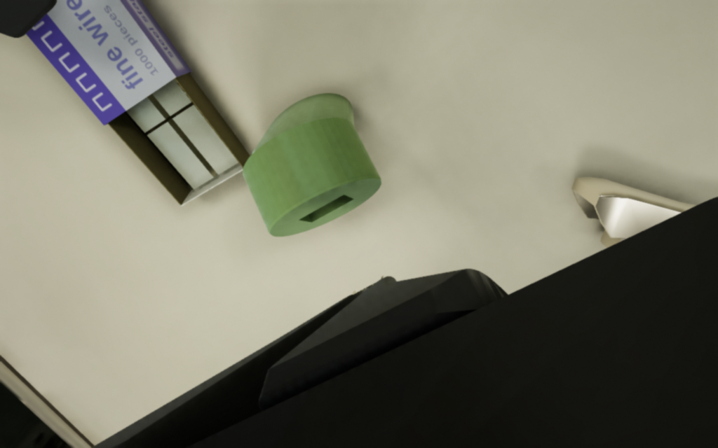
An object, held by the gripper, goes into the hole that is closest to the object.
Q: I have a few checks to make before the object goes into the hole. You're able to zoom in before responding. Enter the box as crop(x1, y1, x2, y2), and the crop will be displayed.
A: crop(210, 140, 410, 340)
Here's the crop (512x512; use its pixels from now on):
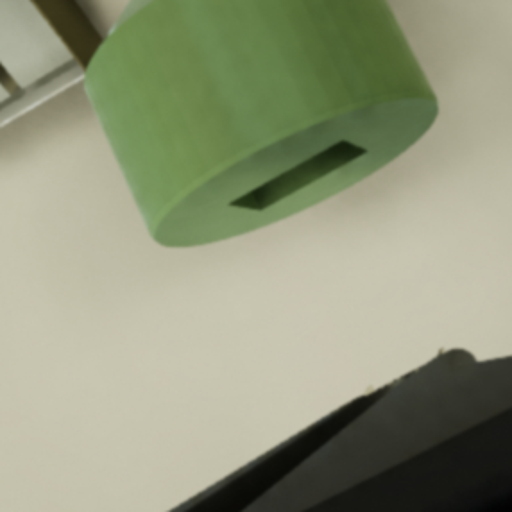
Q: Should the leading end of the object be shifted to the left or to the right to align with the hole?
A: left
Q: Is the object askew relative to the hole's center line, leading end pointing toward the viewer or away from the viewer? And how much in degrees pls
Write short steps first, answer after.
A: If it were straight, the object would be seen about 88° from end-on
It's seen about 99° from end-on
Its tail end leans 99 - 88 = 11° away from the viewer, so its leading end points toward the viewer
Answer: toward, 11°
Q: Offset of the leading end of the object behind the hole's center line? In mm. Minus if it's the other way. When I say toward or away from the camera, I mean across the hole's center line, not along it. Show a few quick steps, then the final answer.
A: Leading end at [402, 372], hole at [299, 177]
Gap along the axis ≈ 23.8 mm
Pushed straight in, it lands at [303, 165]
Its miss has a component of 9.4 px toward the viewer
Scale that way ≈ 2.24 px/mm
Offset = 9.4 / 2.24 = 4.2 mm
Answer: -4.2
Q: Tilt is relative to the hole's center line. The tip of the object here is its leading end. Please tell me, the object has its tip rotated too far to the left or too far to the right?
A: Too far to the left.
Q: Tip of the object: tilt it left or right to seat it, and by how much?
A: Right by 3°
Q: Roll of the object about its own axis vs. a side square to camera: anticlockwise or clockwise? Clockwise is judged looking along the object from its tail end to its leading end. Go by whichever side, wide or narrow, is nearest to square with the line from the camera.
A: anticlockwise
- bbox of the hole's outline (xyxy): [226, 139, 368, 210]
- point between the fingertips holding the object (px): [435, 428]
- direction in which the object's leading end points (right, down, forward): [-0.48, -0.87, -0.02]
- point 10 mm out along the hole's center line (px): [339, 259]
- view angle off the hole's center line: 76°
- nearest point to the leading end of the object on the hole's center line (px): [395, 377]
